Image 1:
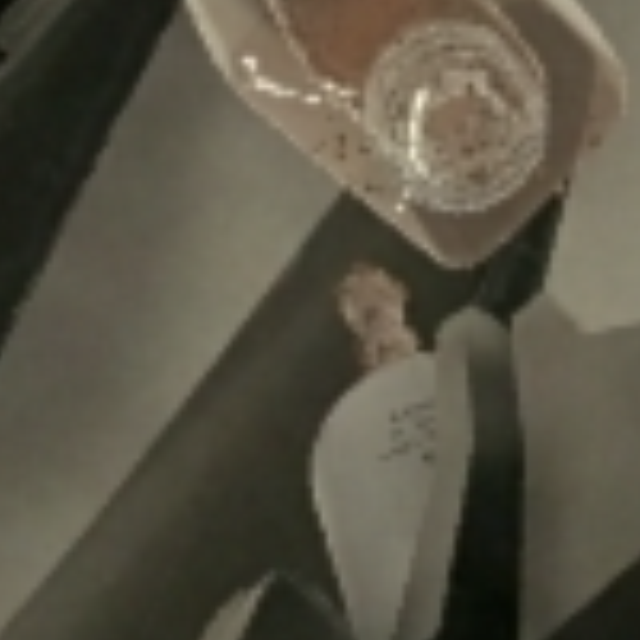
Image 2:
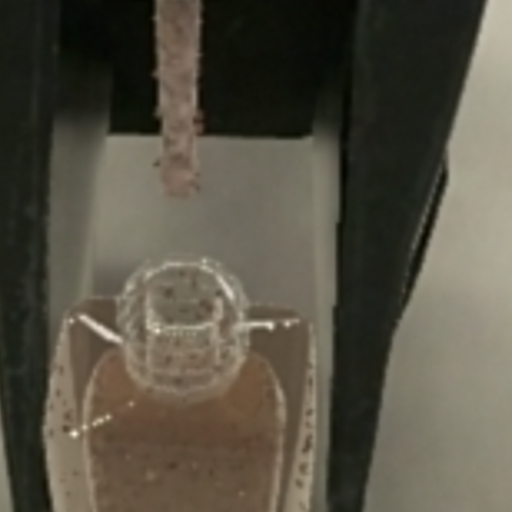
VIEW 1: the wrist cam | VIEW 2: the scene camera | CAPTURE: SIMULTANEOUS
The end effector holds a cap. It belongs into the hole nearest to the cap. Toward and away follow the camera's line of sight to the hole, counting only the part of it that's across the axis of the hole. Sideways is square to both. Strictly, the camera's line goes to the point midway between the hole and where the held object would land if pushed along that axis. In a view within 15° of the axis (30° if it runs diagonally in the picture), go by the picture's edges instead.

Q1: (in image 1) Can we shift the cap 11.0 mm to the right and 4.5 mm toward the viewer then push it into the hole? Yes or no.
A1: No. Tilt the cap's tail end 3° to the right, pivoting on its leading end. Then make that move, and guide it straight in.
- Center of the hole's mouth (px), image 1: (468,138)
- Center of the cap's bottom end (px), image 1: (363,280)
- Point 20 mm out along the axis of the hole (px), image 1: (545,249)
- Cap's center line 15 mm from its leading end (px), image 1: (401,381)
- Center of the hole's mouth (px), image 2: (183,293)
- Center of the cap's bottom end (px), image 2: (181,193)
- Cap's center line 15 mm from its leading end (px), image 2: (181,59)
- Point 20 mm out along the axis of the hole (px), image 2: (180,113)
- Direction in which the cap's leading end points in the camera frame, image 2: [-0.06, 0.72, 0.69]
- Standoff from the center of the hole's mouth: 1.0 mm
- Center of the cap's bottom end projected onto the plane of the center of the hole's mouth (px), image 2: (181,201)
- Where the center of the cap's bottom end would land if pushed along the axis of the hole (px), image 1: (360,274)

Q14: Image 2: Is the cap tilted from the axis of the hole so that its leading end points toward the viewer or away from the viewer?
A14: Toward

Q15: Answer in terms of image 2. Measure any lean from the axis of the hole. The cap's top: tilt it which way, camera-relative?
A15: Toward the camera.

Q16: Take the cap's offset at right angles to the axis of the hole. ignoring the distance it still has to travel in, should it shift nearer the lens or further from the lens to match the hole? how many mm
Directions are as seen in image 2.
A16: nearer the lens, 11.9 mm

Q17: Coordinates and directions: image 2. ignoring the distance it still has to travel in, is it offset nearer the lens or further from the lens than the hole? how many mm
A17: further from the lens, 11.9 mm
